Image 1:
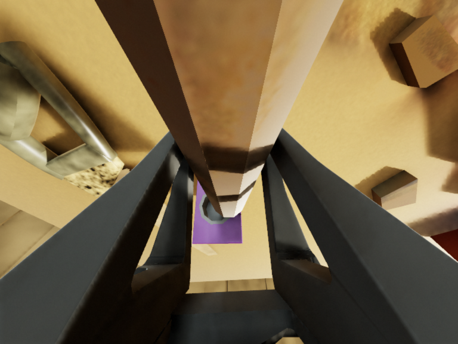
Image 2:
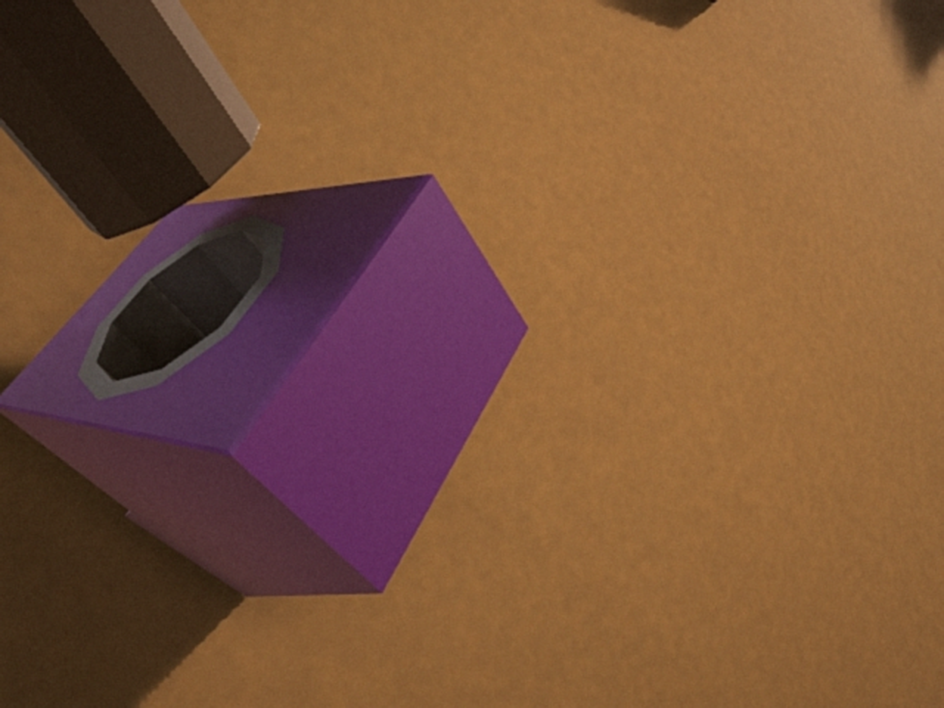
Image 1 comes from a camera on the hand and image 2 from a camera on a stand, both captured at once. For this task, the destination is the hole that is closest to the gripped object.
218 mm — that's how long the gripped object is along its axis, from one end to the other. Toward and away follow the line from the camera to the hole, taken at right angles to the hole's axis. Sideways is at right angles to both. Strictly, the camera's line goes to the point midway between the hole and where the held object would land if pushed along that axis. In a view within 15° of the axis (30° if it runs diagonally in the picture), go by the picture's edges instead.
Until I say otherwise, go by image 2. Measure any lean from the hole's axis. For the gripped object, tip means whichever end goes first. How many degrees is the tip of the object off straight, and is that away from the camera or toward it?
2.6°, toward the camera
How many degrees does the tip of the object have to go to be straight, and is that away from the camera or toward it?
2.6°, away from the camera
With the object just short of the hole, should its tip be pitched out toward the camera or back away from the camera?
Back away from the camera
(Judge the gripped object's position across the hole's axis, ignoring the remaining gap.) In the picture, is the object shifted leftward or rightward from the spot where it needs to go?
It's shifted rightward.
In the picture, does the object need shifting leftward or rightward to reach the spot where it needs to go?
It needs shifting leftward.
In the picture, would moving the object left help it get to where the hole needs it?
Yes
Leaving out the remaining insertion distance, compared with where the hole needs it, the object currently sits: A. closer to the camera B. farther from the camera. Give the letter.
B
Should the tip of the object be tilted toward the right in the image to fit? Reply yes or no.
yes
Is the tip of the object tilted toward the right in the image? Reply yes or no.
no
